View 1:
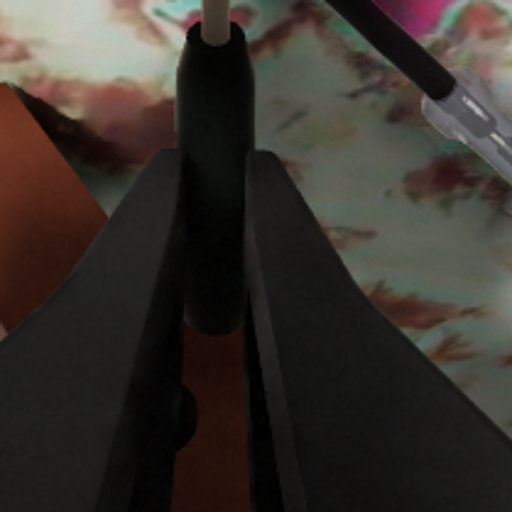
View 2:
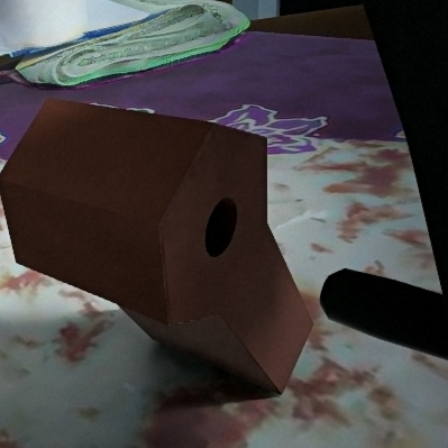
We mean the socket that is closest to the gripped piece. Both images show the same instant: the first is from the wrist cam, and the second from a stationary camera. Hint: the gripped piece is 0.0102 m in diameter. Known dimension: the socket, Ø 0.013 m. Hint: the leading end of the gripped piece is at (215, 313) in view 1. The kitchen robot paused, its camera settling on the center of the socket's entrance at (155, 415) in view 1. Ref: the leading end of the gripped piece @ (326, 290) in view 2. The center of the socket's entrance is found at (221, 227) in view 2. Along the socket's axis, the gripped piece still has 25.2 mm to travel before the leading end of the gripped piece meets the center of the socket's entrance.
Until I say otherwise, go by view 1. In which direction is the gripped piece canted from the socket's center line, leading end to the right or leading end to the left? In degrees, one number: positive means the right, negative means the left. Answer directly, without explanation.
1

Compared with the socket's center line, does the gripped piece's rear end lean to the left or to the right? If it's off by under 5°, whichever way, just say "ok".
ok

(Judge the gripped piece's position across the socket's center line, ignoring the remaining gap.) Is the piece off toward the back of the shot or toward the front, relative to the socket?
Toward the back

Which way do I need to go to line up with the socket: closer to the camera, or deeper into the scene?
Closer to the camera.

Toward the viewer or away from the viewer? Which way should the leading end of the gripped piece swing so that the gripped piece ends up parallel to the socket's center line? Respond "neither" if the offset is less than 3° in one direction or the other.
neither

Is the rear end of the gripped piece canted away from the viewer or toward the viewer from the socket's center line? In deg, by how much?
1° away

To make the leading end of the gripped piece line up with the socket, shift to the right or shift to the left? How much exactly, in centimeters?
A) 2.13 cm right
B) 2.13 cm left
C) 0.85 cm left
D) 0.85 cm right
C
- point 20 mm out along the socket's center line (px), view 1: (152, 344)
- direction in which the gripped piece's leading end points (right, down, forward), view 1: [0.01, 0.73, 0.68]
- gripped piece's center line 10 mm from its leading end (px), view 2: (388, 309)
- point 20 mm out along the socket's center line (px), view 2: (317, 253)
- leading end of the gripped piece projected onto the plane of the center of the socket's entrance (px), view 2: (200, 251)
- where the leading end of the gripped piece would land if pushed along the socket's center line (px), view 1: (212, 406)

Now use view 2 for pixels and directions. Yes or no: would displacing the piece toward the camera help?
No
